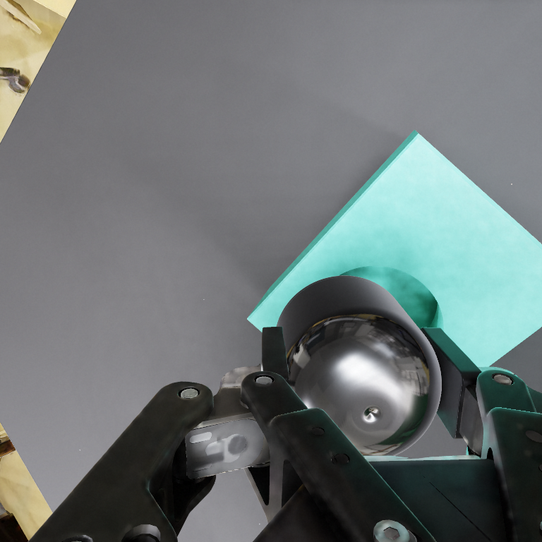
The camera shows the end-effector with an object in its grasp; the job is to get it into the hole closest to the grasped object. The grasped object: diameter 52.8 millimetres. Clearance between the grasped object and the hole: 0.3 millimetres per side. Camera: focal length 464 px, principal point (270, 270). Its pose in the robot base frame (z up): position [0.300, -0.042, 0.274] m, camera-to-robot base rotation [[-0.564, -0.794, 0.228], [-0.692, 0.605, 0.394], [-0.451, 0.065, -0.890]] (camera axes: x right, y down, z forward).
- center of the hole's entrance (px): (375, 327)
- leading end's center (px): (341, 339)
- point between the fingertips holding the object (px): (347, 347)
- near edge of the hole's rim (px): (386, 266)
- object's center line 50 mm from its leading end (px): (369, 409)
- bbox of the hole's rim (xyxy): [311, 265, 443, 383]
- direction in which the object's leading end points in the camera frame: [-0.02, -0.27, 0.96]
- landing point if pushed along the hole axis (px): (344, 325)
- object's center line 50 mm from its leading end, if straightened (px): (322, 414)
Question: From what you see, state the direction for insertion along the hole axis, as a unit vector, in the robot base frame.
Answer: [0.32, 0.00, -0.95]
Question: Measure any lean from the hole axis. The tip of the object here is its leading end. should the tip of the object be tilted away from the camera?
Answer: no
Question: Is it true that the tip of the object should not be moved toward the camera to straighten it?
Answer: No
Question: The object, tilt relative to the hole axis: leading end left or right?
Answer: left
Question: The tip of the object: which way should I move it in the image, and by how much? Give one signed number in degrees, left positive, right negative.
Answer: -15°
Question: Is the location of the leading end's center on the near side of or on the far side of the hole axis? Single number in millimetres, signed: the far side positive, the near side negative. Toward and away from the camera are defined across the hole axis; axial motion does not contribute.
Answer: 2.0
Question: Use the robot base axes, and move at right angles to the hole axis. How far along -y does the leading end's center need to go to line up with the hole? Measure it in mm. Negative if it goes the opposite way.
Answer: 9.6
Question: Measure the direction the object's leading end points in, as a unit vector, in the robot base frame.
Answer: [0.45, 0.23, -0.86]
